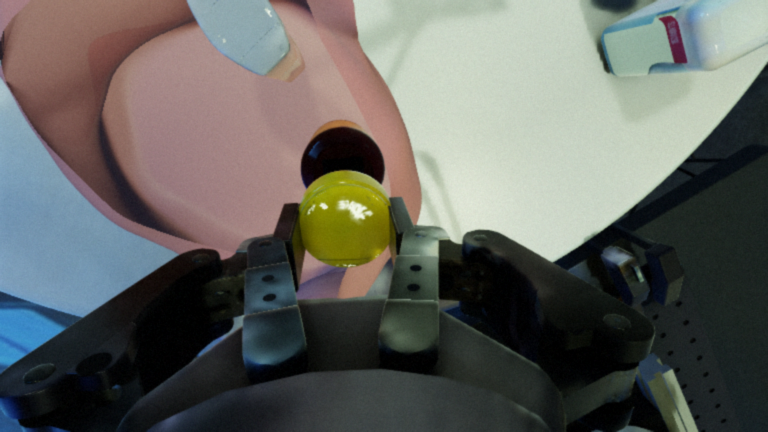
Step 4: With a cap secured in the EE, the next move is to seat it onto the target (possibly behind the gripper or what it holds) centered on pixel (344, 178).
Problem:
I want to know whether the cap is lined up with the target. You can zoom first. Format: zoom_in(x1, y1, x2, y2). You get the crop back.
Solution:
zoom_in(250, 110, 440, 300)
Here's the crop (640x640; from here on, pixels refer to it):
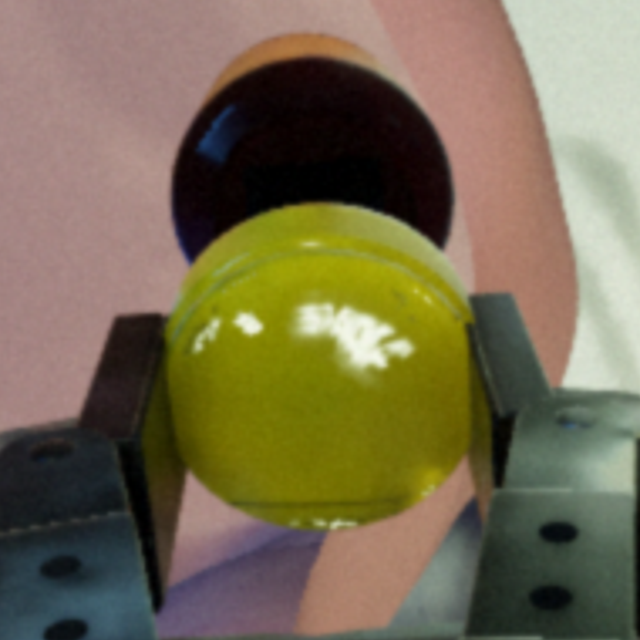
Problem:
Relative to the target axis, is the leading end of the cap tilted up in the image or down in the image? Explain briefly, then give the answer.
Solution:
Leading end at (324, 345)
10 mm back along its center line: (323, 384)
If it were straight, that would be at (326, 367)
The difference has a component of 17.6 px down in the image
At about 7.73 px/mm, that's 17.6 / 7.73 = 2.3 mm
Its tail end leans asin(2.3 / 10) = 13° that way, so its leading end points up in the image
=> up
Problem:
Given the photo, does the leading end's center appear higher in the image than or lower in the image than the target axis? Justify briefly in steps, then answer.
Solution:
Leading end at (324, 345), target at (317, 229)
Gap along the axis ≈ 37.0 mm
Pushed straight on, it lands at (317, 281)
Its miss has a component of 52.2 px down in the image
Scale that way ≈ 6.32 px/mm
Offset = 52.2 / 6.32 = 8.3 mm
=> lower
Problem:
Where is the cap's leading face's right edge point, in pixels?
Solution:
(477, 343)
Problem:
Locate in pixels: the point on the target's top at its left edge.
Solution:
(212, 231)
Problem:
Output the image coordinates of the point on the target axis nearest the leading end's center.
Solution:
(323, 284)
